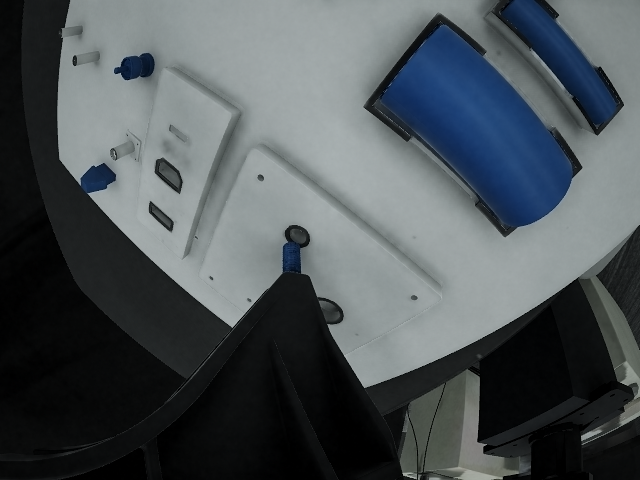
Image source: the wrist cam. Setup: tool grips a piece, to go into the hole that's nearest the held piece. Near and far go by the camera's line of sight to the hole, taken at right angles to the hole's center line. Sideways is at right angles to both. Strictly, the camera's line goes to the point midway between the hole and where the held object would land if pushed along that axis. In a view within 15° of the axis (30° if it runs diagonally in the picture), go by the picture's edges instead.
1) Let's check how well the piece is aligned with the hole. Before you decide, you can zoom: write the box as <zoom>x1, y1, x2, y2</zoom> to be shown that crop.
<zoom>250, 200, 350, 300</zoom>
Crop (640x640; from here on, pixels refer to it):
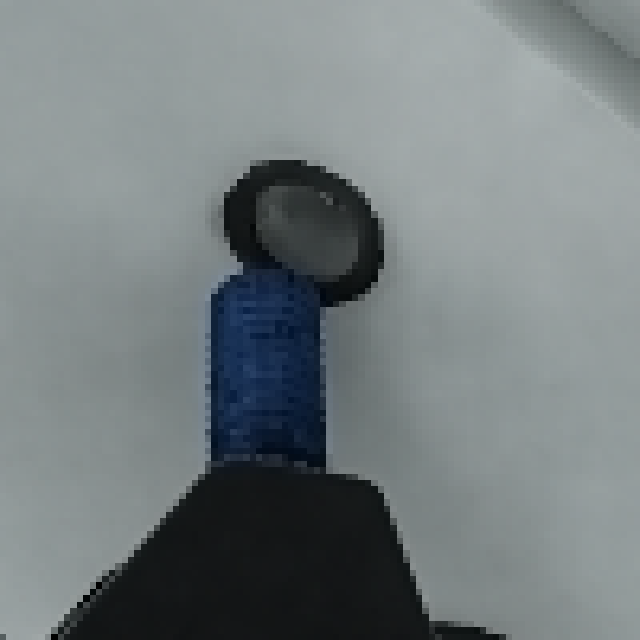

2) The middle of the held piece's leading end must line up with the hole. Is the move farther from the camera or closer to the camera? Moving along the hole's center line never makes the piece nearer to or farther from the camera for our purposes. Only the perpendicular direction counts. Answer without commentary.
closer

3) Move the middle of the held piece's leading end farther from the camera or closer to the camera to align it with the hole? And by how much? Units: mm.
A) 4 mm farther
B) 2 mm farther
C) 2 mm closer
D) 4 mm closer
D

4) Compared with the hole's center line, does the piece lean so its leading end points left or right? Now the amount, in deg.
26° left

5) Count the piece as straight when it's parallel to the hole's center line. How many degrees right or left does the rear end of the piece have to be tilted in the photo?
26° left.

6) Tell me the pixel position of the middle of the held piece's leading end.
(265, 301)

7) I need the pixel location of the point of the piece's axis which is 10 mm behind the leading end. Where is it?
(262, 410)

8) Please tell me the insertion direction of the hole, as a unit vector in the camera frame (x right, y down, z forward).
[0.34, -0.53, 0.78]

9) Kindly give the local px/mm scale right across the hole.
13.7

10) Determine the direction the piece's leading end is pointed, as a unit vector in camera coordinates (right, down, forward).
[-0.04, -0.75, 0.66]

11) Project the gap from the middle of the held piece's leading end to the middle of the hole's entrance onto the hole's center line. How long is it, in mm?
3 mm

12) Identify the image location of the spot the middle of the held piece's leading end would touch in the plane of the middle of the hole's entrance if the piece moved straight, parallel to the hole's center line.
(284, 276)

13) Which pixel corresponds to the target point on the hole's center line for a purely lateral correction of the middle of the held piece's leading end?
(284, 259)
